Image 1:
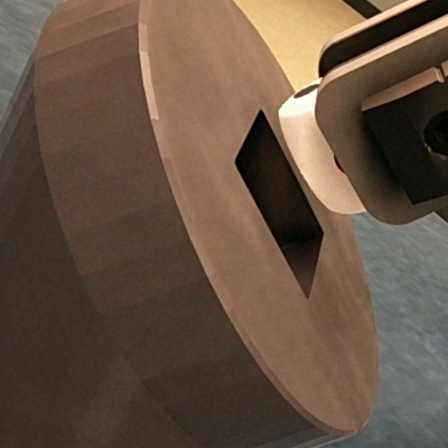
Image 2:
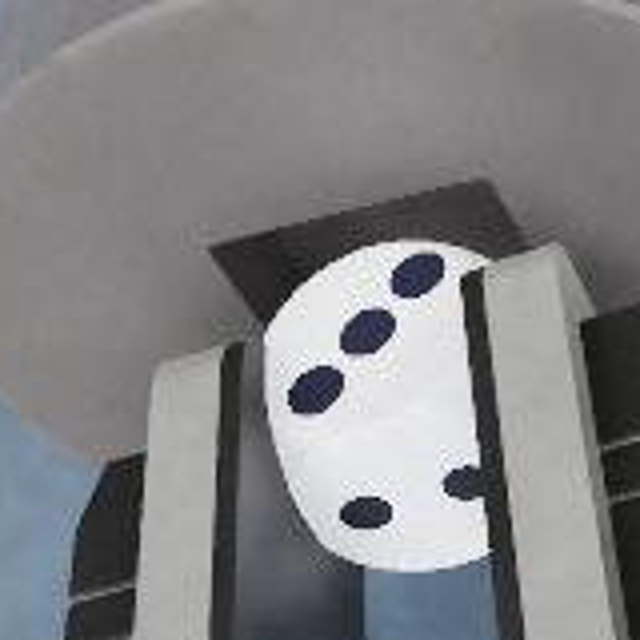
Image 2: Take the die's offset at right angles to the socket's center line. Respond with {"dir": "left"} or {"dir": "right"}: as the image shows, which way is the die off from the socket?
{"dir": "right"}
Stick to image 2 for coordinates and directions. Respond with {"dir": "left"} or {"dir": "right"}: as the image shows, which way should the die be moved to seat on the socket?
{"dir": "left"}
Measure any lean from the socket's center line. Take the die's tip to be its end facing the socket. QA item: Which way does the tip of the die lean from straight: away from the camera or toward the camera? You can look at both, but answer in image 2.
The tip leans 6° away from the camera.
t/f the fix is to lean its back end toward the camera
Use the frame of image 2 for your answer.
false
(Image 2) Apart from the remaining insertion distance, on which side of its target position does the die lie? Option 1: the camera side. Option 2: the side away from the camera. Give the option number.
1
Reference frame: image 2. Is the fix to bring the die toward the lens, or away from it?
Away from the lens, 4.5 mm.
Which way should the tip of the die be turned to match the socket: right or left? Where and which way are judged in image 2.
Right
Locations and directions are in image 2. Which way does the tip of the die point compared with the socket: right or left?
Left
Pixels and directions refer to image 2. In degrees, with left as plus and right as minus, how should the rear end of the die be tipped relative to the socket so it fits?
+3°
